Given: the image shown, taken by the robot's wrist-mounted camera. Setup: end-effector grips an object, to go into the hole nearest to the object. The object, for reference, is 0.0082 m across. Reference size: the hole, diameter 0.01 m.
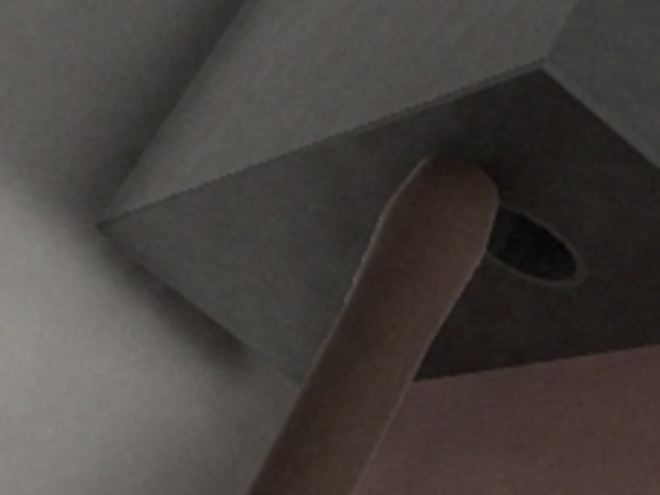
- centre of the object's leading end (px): [458, 184]
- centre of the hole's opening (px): [519, 243]
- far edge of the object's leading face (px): [446, 207]
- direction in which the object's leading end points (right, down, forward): [0.39, -0.68, 0.63]
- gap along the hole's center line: 1.5 mm
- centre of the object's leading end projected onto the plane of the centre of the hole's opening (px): [466, 169]
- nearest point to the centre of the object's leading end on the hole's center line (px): [511, 258]
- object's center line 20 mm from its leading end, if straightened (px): [333, 402]

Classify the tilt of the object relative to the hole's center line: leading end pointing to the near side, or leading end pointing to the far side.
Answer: far side

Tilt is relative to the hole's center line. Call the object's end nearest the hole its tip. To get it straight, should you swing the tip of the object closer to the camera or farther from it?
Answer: closer

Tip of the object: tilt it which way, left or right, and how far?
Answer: 2° to the right

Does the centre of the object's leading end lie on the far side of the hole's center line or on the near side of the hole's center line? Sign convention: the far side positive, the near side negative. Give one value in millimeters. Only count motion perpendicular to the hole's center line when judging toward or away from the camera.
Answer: -7.2

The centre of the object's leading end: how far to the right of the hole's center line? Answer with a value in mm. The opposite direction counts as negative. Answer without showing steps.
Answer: -6.5

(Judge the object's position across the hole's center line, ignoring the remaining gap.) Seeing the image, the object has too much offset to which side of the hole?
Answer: The left
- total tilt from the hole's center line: 10 degrees
